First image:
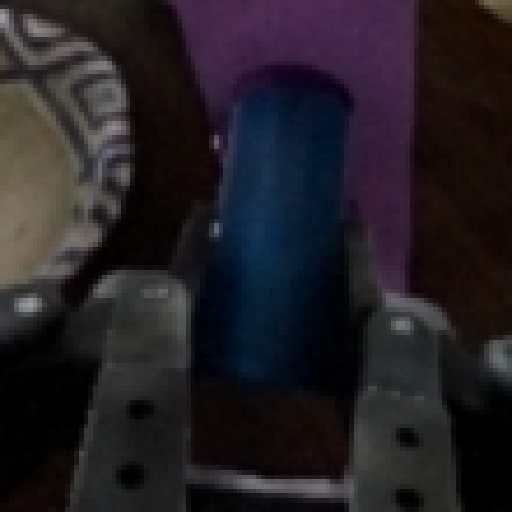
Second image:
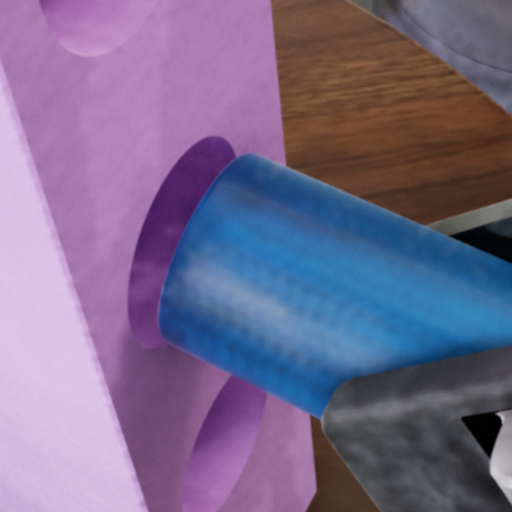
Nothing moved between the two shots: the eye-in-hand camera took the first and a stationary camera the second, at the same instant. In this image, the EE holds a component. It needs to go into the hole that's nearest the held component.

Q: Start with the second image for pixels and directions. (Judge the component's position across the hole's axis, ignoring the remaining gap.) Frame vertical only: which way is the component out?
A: Toward the top

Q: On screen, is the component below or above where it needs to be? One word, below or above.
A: above

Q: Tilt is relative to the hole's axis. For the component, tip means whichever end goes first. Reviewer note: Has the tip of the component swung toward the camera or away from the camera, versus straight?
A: The tip has swung 7° toward the camera.

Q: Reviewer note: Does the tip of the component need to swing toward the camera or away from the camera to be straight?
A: The tip needs to swing 7° away from the camera.

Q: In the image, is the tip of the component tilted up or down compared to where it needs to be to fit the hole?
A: up

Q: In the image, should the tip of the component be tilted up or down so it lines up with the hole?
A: down

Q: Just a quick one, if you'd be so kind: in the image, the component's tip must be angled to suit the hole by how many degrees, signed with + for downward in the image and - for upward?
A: +5°
